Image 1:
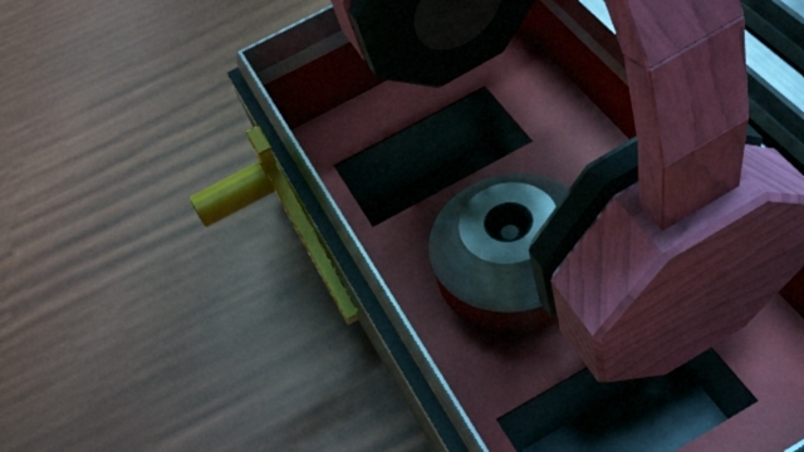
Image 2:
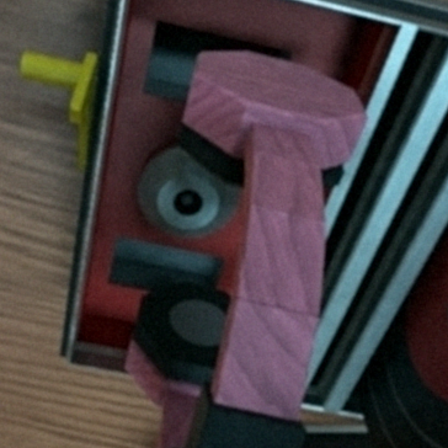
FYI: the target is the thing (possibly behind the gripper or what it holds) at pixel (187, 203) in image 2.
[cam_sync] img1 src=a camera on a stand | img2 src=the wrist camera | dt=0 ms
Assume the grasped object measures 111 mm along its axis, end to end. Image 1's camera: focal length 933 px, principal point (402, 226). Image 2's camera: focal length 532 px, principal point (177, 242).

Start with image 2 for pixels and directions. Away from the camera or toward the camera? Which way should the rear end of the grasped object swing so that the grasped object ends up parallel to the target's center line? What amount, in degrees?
2° toward

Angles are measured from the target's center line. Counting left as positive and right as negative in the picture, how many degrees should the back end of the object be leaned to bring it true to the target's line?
-3°

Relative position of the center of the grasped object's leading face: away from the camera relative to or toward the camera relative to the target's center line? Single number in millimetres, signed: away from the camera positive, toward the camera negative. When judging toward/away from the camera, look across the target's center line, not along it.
0.0

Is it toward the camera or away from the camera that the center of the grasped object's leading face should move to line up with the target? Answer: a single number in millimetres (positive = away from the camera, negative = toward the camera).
0.0
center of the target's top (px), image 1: (508, 221)
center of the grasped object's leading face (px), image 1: (547, 162)
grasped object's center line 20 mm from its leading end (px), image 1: (538, 104)
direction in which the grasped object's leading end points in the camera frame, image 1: [0.22, 0.53, 0.82]
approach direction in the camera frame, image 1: [0.20, 0.58, 0.79]
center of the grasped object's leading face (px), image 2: (226, 212)
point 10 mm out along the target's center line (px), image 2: (187, 216)
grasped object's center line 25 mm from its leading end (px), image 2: (224, 254)
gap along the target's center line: 7.7 mm
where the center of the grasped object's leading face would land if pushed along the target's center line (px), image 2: (225, 202)
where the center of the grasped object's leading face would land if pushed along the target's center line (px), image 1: (550, 184)
